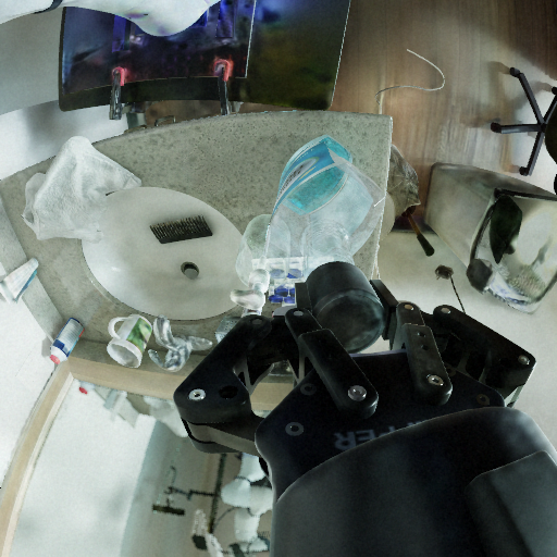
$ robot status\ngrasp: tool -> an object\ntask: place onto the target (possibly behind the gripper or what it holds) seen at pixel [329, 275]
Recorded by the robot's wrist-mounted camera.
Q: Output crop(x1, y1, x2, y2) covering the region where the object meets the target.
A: crop(280, 210, 460, 390)
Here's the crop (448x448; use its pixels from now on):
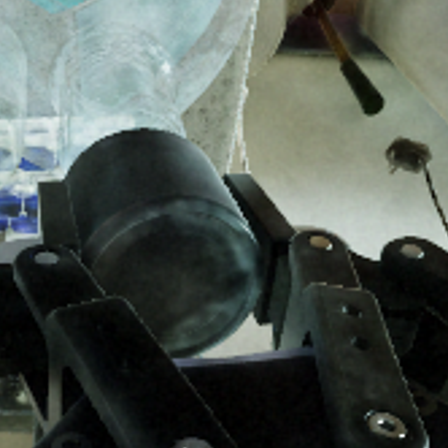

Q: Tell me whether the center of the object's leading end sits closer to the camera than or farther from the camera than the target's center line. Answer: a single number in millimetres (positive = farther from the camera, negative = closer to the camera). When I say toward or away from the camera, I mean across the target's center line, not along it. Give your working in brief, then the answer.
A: Leading end at (140, 203), target at (124, 163)
Gap along the axis ≈ 15.5 mm
Pushed straight on, it lands at (134, 166)
Its miss has a component of 4.8 px farther from the camera
Scale that way ≈ 2.88 px/mm
Offset = 4.8 / 2.88 = 1.7 mm
So: 1.7

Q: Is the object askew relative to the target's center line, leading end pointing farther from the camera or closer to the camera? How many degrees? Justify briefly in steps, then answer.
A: If it were straight, the object would be seen about 41° from end-on
It's seen about 27° from end-on
Its rear end leans 41 - 27 = 14° closer to the camera, so its leading end points farther from the camera
So: 14 degrees farther

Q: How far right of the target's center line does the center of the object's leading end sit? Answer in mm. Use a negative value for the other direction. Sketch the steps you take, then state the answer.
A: Leading end at (140, 203), target at (124, 163)
Gap along the axis ≈ 15.5 mm
Pushed straight on, it lands at (134, 166)
Its miss has a component of 9.4 px right
Scale that way ≈ 3.6 px/mm
Offset = 9.4 / 3.6 = 2.6 mm
So: 2.6
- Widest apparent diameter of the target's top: 125 px
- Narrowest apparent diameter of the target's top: 99 px
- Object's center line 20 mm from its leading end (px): (154, 239)
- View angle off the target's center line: 38 degrees
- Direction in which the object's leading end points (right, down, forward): [0.02, -0.37, 0.93]
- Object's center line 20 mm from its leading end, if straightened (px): (148, 258)
